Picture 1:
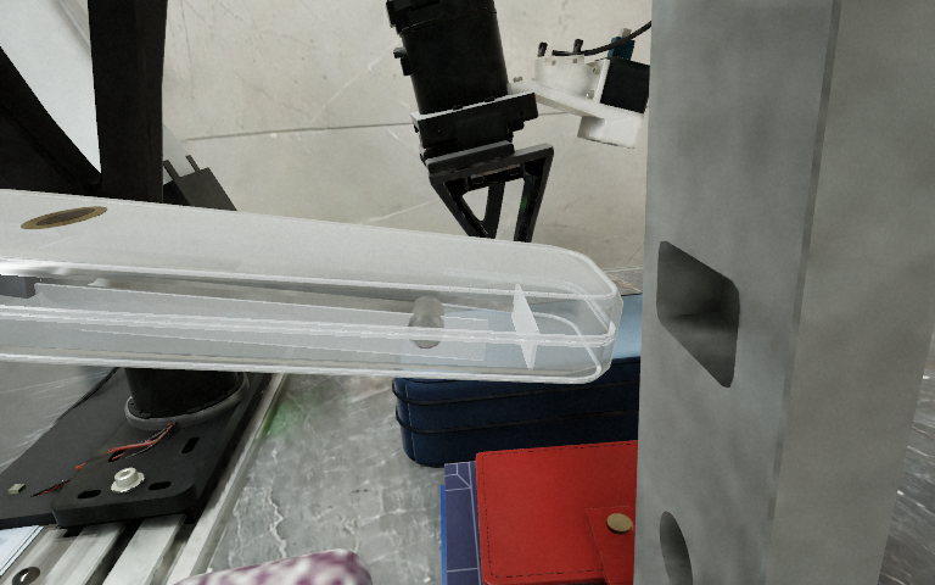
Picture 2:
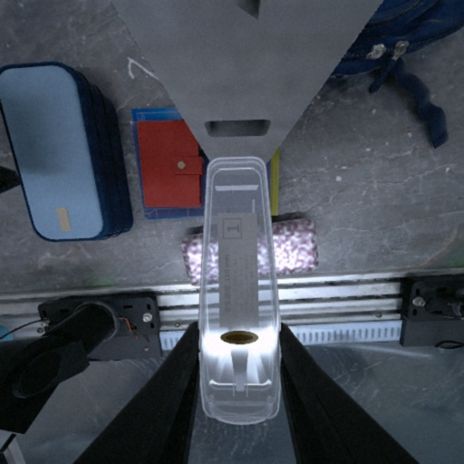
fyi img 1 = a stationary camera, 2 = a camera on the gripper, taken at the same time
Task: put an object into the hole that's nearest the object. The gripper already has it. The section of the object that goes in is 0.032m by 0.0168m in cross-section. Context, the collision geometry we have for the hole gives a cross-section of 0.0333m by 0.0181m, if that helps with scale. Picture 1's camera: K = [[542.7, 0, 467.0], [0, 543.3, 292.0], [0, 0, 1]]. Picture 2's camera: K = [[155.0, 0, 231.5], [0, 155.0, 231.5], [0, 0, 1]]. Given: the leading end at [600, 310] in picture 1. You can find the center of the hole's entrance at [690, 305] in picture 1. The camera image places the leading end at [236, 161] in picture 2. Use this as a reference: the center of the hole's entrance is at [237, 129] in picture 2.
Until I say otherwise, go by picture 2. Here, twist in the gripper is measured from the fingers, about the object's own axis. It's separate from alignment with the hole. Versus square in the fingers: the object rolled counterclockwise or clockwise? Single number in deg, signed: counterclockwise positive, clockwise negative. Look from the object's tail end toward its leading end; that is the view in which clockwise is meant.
+1

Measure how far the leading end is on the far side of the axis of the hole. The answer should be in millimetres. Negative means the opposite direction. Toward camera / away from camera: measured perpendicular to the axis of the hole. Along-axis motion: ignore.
0

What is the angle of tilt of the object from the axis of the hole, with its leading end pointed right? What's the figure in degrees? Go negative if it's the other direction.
-1

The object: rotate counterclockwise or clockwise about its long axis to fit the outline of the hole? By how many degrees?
0°

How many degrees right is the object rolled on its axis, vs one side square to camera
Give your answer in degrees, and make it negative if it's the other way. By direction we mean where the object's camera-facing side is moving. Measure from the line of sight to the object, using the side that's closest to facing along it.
0

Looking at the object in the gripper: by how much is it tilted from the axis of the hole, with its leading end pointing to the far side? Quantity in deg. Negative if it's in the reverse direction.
+10
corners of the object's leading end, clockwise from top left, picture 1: [589, 251], [632, 294], [613, 382], [576, 322]
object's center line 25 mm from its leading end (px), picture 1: [463, 299]
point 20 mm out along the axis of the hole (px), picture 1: [580, 314]
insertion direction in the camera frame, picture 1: [1.00, -0.08, 0.01]
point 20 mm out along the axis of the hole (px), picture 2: [237, 168]
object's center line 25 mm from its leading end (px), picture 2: [237, 206]
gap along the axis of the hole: 16 mm
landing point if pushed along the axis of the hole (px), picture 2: [236, 129]
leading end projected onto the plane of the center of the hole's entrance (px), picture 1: [689, 303]
